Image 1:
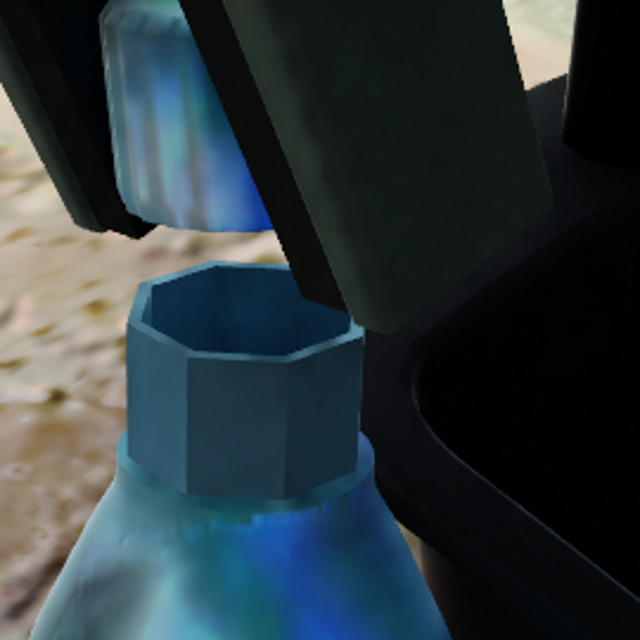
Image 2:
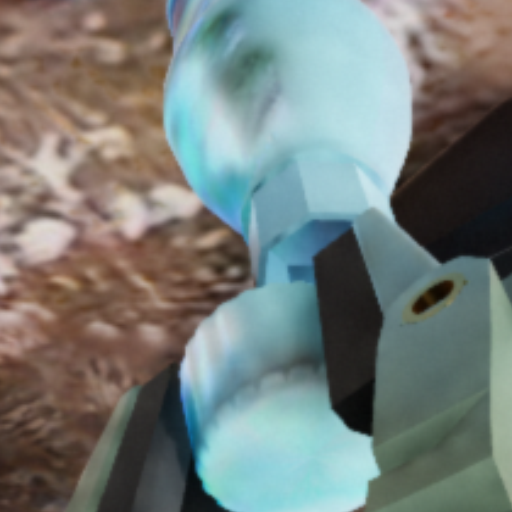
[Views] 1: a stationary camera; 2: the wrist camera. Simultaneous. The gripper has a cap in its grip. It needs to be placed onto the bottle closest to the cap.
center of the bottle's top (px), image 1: (248, 308)
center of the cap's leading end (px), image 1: (280, 182)
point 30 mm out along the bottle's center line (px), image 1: (254, 36)
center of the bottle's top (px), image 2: (330, 273)
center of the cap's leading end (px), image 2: (282, 367)
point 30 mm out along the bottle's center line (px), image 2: (361, 406)
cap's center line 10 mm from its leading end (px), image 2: (295, 409)
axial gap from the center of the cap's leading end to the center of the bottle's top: 18.5 mm
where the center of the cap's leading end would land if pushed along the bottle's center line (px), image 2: (270, 289)
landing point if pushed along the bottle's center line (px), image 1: (275, 351)
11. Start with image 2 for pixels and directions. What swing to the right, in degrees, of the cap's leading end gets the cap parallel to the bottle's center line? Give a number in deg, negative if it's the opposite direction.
6
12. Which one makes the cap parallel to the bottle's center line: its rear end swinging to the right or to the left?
left
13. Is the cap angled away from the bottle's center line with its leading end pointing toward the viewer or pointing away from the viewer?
away
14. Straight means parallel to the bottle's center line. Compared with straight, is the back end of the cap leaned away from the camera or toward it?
Toward the camera
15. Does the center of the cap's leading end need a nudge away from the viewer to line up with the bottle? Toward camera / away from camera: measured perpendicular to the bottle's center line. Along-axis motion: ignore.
no
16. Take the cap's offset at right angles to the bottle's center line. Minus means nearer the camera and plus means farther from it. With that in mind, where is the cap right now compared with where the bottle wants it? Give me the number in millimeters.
+1.0 mm
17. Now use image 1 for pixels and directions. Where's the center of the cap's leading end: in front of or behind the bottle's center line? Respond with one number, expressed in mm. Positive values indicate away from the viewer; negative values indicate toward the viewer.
-10.1
